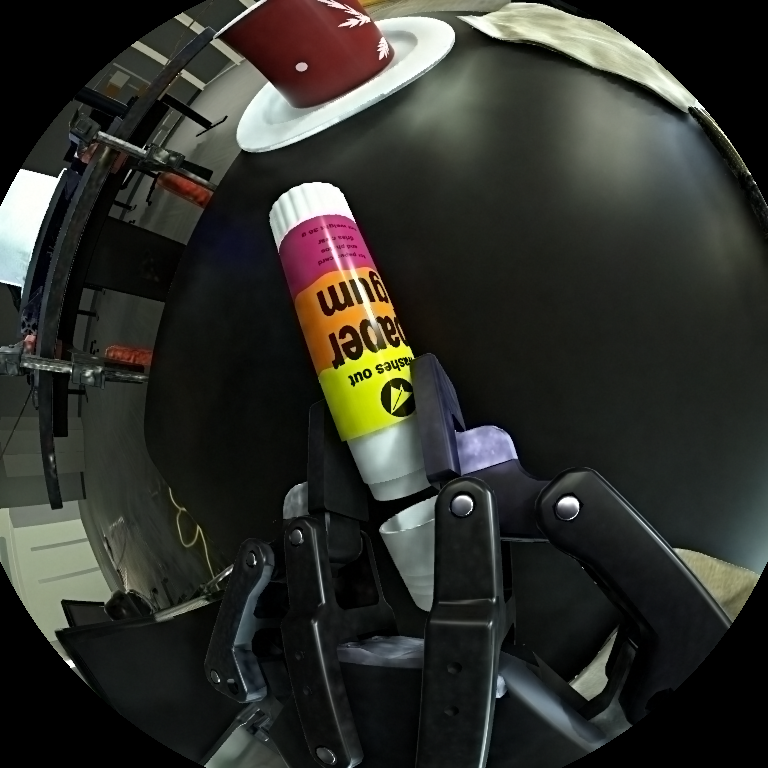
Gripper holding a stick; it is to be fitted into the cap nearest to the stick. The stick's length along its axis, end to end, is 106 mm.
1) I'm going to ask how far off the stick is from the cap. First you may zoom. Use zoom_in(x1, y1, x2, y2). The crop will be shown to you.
zoom_in(220, 190, 600, 570)
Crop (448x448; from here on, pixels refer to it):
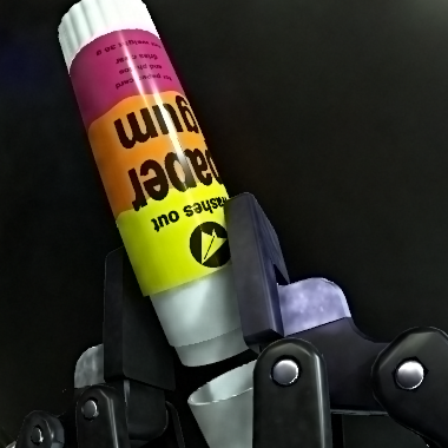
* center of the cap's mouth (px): (239, 378)
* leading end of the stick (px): (225, 347)
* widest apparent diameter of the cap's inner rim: 105 px
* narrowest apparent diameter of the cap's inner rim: 24 px
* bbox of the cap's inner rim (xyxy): [191, 355, 288, 402]
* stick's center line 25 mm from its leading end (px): (191, 259)
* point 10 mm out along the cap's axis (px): (224, 345)
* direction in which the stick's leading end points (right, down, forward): [0.36, 0.93, -0.10]
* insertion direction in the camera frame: [0.40, 0.89, -0.22]
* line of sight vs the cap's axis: 77°
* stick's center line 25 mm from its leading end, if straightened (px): (187, 261)
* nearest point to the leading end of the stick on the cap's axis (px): (225, 346)
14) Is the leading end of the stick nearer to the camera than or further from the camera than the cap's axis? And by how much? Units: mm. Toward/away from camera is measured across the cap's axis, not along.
0.6 mm nearer
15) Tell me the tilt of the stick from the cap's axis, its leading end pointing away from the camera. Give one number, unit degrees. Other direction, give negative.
7
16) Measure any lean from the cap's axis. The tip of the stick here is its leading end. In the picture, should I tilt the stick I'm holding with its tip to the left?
No
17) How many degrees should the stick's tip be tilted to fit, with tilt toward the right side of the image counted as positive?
3°
